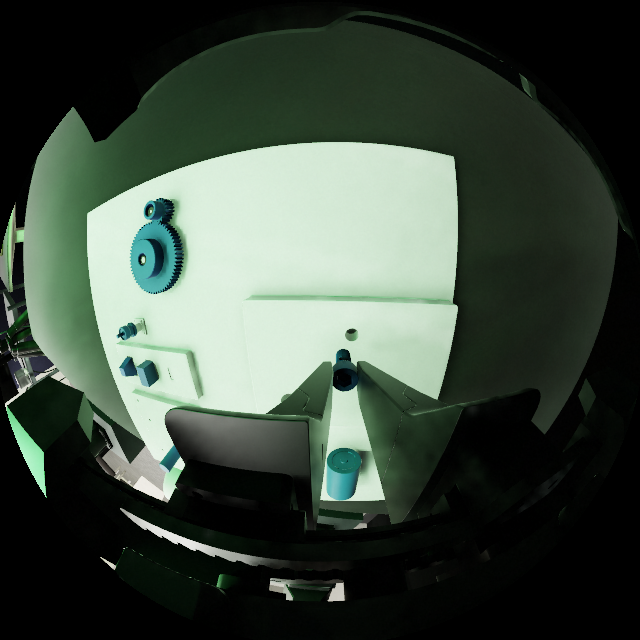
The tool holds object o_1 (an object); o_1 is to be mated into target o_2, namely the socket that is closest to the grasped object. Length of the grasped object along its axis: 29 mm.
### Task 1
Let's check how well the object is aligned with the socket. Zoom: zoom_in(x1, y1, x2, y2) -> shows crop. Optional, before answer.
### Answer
zoom_in(300, 300, 400, 400)
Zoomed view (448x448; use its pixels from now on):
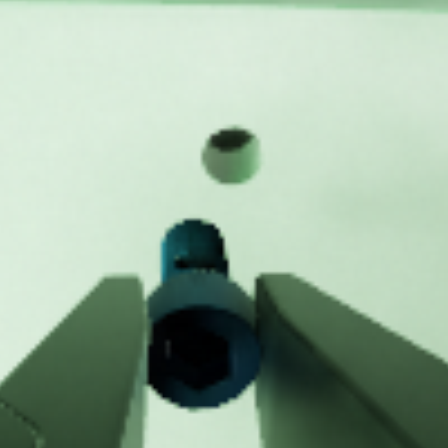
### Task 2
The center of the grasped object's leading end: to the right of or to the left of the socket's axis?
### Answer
Left
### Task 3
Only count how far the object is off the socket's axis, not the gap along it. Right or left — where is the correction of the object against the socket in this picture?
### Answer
Right
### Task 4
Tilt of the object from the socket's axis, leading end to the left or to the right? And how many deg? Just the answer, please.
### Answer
1° left
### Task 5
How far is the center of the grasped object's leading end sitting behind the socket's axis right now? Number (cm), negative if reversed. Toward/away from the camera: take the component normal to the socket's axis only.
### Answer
0.26
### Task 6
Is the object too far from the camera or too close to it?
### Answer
Too far from the camera, by 2.6 mm.
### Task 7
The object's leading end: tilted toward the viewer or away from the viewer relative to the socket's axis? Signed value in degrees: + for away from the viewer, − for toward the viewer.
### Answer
1
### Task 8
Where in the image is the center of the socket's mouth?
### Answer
(233,156)
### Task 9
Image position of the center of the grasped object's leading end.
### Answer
(192,245)
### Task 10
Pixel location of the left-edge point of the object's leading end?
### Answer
(160,248)
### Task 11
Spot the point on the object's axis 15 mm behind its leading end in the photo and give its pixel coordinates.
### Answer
(195,301)
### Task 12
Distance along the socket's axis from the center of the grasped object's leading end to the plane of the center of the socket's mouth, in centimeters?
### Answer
2.35 cm
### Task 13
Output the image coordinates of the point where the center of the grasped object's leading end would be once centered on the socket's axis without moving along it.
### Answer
(242,223)
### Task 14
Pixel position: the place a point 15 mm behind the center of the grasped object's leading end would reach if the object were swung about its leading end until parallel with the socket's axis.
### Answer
(194,303)
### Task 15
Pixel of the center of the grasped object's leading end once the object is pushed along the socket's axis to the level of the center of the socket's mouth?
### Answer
(190,176)
